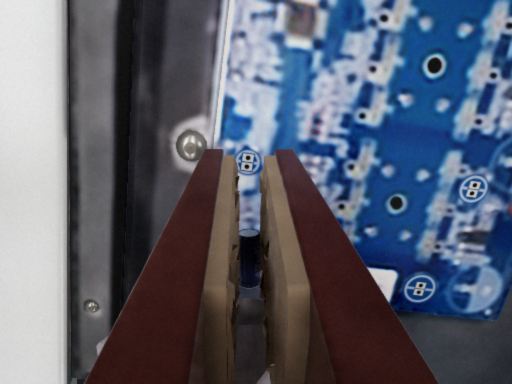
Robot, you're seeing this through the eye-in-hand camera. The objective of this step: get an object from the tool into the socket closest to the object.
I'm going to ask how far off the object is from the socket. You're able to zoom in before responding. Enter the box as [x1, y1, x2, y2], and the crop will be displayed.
[160, 220, 310, 370]
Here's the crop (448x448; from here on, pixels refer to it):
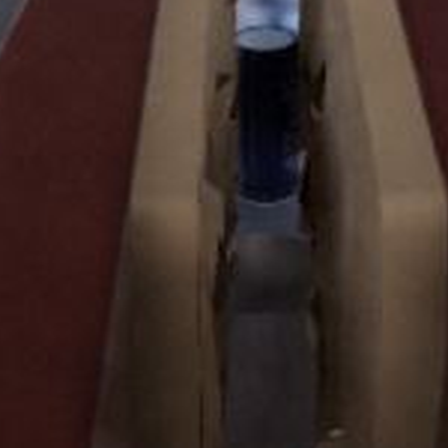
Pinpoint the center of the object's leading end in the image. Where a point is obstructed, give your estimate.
[266, 189]
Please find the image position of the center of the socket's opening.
[262, 272]
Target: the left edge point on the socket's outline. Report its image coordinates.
[193, 271]
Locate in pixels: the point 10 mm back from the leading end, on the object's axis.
[265, 51]
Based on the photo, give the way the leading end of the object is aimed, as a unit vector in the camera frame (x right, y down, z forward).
[0.00, 0.96, 0.28]
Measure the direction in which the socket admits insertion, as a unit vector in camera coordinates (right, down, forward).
[-0.02, 0.95, 0.31]
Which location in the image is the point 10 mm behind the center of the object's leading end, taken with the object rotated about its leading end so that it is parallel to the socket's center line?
[267, 53]
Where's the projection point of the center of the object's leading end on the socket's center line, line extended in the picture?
[263, 226]
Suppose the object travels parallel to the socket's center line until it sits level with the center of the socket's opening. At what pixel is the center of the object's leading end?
[265, 233]
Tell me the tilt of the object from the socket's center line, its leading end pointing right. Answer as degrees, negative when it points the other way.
1
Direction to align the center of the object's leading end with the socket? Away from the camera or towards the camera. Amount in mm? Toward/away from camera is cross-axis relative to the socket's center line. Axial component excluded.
4 mm towards
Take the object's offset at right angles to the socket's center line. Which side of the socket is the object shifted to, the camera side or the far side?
The far side, 4 mm.
